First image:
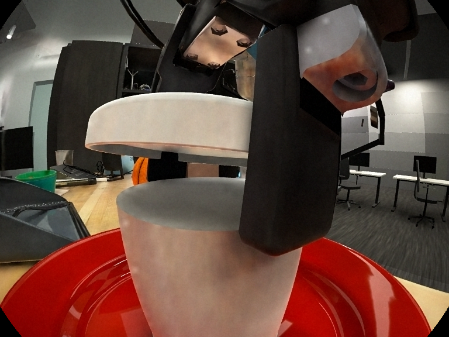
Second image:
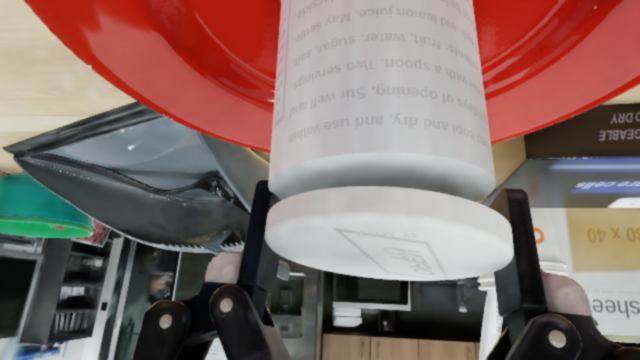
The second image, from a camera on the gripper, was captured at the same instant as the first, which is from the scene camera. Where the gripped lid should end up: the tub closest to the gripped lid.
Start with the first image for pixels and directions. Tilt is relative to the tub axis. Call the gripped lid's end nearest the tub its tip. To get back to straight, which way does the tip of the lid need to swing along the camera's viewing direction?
Away from the camera

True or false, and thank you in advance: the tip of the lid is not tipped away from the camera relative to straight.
True

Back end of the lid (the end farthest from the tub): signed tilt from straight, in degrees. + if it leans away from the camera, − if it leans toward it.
6°

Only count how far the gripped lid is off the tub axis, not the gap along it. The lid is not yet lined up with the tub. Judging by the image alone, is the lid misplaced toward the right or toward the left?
Toward the left

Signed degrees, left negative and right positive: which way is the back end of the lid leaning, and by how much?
+5°

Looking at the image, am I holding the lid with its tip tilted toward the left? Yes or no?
Yes

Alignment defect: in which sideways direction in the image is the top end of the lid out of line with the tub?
Right

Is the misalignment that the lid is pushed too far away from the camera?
No

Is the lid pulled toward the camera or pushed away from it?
pulled
